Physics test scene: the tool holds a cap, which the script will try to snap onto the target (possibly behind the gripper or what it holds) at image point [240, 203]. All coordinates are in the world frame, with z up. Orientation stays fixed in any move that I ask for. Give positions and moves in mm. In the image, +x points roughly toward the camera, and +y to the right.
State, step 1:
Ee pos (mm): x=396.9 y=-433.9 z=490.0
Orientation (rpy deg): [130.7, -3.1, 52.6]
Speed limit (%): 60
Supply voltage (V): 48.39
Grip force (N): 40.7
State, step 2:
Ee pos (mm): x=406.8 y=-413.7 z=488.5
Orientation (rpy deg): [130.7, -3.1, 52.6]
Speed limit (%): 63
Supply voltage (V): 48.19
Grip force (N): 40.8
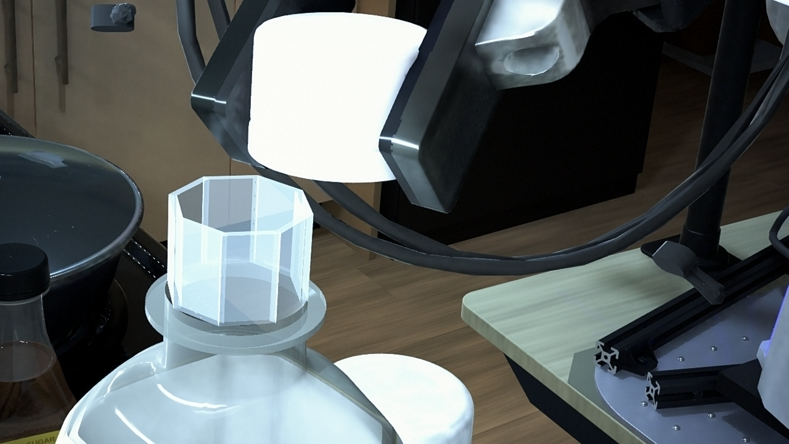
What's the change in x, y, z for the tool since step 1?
x=9.9 y=20.2 z=-1.5

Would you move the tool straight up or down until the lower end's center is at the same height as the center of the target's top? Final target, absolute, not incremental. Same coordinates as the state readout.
x=406.8 y=-413.7 z=473.9

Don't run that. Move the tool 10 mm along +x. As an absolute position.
x=416.8 y=-413.7 z=488.5

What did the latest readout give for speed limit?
63%
